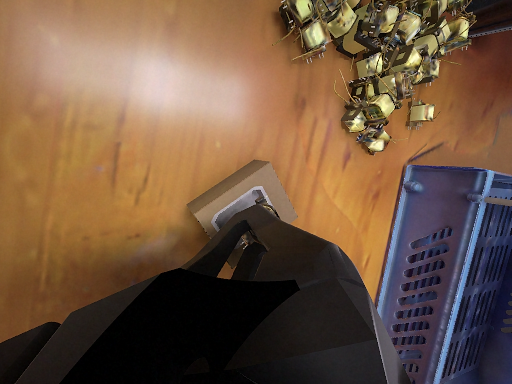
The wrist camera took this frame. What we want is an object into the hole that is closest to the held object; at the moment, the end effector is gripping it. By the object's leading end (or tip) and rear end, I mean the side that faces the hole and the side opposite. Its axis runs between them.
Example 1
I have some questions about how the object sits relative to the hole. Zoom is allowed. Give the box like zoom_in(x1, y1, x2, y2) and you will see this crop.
zoom_in(200, 180, 310, 290)
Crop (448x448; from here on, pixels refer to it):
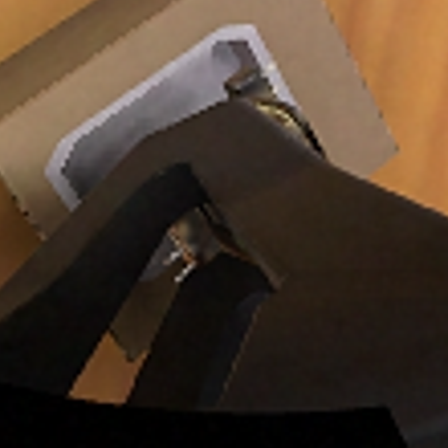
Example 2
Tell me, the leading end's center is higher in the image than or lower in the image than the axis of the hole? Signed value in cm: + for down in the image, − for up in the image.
-0.2
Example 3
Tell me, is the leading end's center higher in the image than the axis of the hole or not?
Yes
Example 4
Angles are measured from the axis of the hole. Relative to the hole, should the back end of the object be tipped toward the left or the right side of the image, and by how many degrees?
Toward the left side, 8 degrees
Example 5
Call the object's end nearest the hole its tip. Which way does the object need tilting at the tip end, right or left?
Right
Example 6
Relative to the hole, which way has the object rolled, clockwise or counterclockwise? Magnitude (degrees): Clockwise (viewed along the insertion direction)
1° counterclockwise
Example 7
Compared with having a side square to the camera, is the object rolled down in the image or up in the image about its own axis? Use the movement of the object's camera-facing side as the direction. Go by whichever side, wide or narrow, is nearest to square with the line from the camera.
Up
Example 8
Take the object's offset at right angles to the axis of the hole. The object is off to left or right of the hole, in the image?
Left
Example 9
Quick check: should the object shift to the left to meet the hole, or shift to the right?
It should shift to the right.
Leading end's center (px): [218, 167]
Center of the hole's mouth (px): [187, 154]
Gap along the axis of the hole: 1.4 cm
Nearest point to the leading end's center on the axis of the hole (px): [228, 183]
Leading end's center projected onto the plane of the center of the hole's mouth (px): [177, 139]
